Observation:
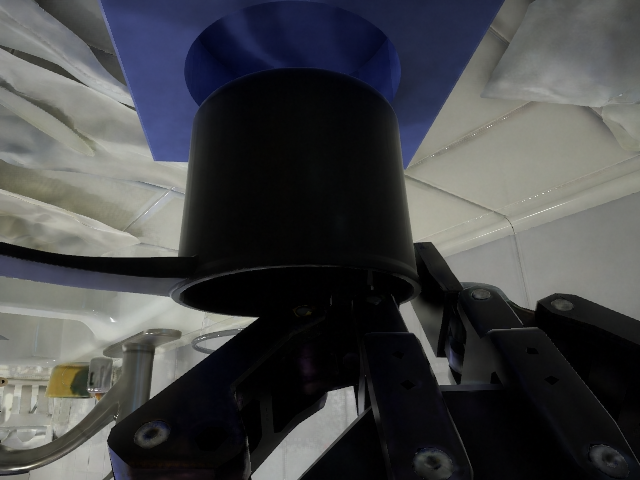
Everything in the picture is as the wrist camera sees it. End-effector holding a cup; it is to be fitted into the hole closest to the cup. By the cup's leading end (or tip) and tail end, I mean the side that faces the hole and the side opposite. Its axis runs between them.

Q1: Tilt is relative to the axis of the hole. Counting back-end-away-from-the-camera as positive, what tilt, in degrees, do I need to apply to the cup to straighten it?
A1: -2 degrees

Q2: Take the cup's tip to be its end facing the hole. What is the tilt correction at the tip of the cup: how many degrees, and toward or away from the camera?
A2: 2° away from the camera

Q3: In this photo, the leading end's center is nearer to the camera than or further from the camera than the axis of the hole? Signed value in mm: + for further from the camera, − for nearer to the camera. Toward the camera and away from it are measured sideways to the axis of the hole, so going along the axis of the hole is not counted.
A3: +6.6

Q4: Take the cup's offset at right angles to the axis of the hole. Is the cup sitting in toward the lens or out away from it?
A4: out

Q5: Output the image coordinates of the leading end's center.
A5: (295, 125)

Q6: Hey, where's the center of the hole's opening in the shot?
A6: (294, 86)

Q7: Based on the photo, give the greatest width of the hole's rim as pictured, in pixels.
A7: 216 px

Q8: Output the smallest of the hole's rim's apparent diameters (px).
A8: 141 px

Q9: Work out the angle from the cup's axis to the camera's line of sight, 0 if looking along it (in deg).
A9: 58°

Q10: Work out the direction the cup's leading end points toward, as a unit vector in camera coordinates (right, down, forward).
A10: [-0.05, -0.94, 0.33]

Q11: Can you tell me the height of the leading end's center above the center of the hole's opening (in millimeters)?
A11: 11.8 mm

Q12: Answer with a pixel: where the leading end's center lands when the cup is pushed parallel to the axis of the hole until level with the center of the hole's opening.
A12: (294, 97)

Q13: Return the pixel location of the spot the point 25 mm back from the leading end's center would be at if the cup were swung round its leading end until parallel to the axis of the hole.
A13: (296, 189)

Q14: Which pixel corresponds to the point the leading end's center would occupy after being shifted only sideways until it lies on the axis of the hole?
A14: (294, 114)
